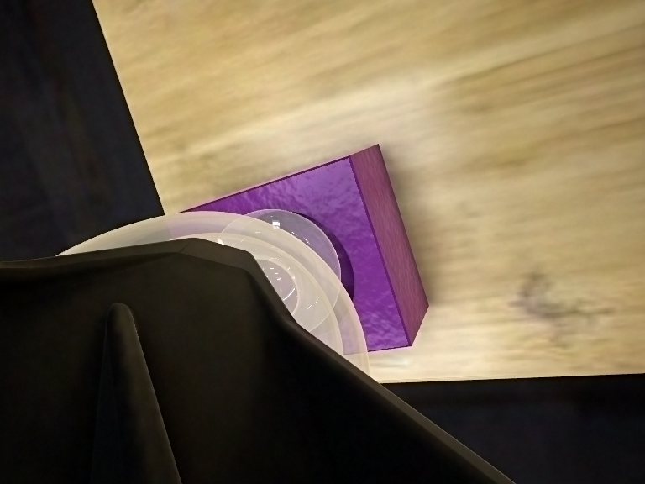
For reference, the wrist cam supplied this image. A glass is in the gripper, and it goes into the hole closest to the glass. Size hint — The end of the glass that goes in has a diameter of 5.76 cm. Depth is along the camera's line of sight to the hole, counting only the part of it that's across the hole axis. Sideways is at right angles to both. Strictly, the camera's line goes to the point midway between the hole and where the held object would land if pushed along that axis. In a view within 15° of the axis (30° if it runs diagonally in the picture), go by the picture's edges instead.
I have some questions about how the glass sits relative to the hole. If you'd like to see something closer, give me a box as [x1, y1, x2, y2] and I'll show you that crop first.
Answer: [150, 130, 380, 360]
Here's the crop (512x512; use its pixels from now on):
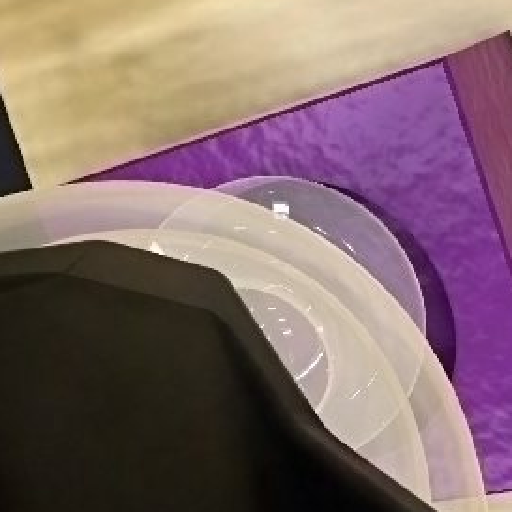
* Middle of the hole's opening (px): (313, 325)
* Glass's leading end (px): (278, 321)
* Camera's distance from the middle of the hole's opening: 21.6 cm
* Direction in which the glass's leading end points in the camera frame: [0.11, -0.23, 0.97]
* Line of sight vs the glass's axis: 21°
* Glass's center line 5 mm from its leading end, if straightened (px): (266, 331)
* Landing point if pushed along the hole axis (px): (297, 307)
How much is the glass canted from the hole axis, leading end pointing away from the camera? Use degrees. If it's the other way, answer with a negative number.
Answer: 14
